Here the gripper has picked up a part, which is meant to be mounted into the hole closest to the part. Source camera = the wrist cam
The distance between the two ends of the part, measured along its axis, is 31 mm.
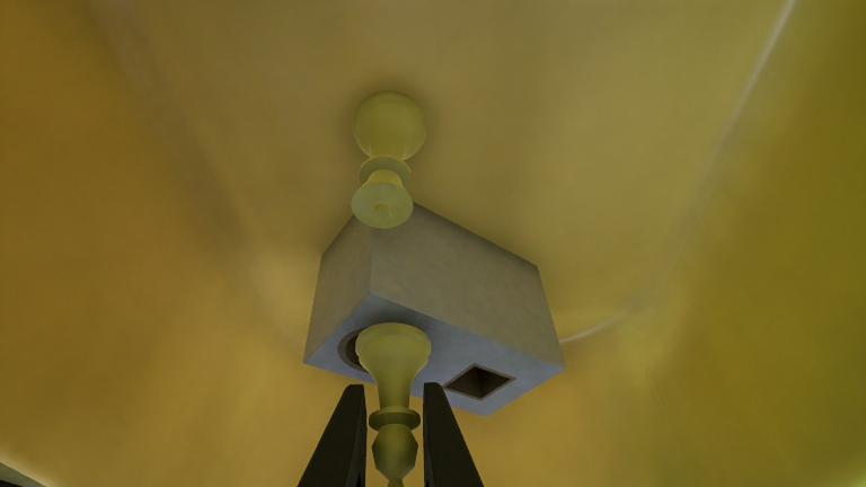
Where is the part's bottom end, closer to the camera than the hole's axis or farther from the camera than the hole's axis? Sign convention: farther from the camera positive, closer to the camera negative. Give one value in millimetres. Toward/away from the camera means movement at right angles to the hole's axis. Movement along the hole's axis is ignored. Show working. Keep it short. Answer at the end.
Leading end at [393, 342], hole at [384, 352]
Gap along the axis ≈ 2.7 mm
Pushed straight in, it lands at [393, 332]
Its miss has a component of 19.6 px closer to the camera
Scale that way ≈ 2.4 px/mm
Offset = 19.6 / 2.4 = 8.2 mm
Final answer: -8.2
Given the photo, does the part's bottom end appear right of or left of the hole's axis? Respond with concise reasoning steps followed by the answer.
Leading end at [393, 342], hole at [384, 352]
Gap along the axis ≈ 2.7 mm
Pushed straight in, it lands at [393, 332]
Its miss has a component of 9.1 px right
Scale that way ≈ 4.3 px/mm
Offset = 9.1 / 4.3 = 2.1 mm
Final answer: Right
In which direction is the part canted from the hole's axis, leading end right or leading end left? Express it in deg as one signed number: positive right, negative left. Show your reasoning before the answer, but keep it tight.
Leading end at [393, 342]
20 mm back along its center line: [392, 432]
If it were straight, that would be at [392, 431]
The difference has a component of 0.2 px right
At about 5.22 px/mm, that's 0.2 / 5.22 = 0.0 mm
Its back end leans asin(0.0 / 20) = 0° that way
Final answer: 0
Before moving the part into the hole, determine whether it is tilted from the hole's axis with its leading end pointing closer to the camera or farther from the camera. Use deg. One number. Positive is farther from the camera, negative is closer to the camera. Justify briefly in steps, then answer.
If it were straight, the part would be seen about 57° from end-on
It's seen about 57° from end-on
Its back end leans 57 - 57 = 0°
Final answer: 0
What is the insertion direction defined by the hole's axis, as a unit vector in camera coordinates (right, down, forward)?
[-0.05, -0.70, 0.71]
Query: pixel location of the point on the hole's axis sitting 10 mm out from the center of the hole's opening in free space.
[382, 390]
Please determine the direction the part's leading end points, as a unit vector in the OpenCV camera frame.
[-0.05, -0.71, 0.71]
